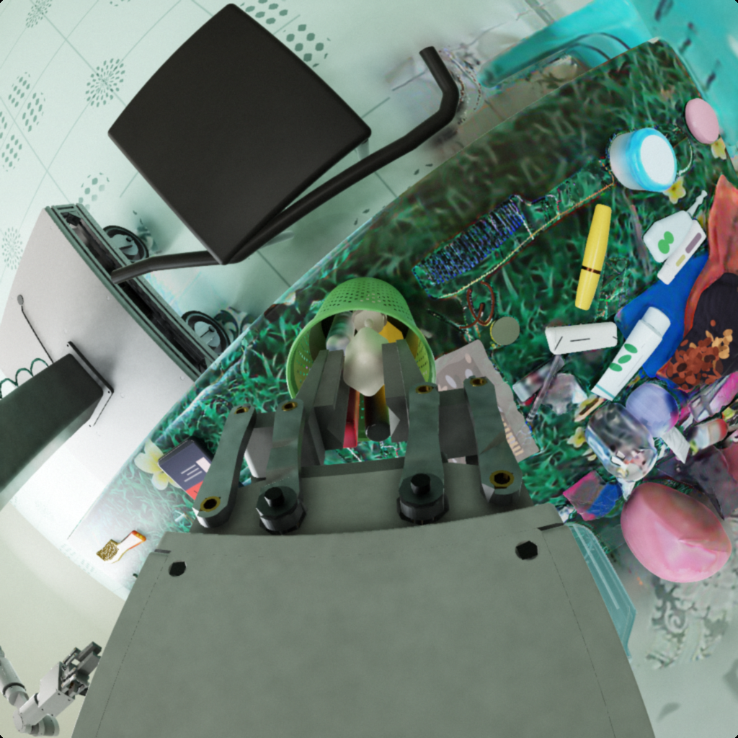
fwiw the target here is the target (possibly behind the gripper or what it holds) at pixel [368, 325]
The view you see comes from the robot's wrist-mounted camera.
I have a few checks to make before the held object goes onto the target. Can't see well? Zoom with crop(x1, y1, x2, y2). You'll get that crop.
crop(310, 290, 410, 390)
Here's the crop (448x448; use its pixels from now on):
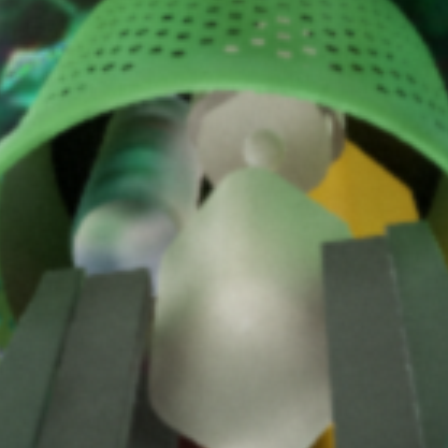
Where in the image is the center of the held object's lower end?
[256, 257]
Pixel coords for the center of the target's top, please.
[263, 158]
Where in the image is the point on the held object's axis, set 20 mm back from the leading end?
[255, 330]
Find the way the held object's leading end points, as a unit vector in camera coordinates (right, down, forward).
[0.00, -0.48, 0.88]
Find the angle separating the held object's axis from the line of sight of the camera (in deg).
25
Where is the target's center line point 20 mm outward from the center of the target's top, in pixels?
[262, 202]
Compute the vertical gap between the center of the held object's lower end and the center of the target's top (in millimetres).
36.5
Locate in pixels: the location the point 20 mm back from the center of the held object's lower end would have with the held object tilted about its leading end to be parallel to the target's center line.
[254, 318]
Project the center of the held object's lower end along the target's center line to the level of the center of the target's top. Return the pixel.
[260, 169]
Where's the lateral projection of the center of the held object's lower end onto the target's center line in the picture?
[260, 244]
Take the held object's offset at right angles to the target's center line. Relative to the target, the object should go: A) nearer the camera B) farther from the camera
A
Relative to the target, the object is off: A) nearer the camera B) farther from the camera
B
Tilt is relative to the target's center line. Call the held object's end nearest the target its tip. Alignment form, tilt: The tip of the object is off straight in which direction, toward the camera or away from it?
The tip is off straight by 4° toward the camera.
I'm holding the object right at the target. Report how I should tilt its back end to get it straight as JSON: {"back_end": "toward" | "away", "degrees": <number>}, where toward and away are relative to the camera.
{"back_end": "toward", "degrees": 4}
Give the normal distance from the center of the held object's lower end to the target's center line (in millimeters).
1.8
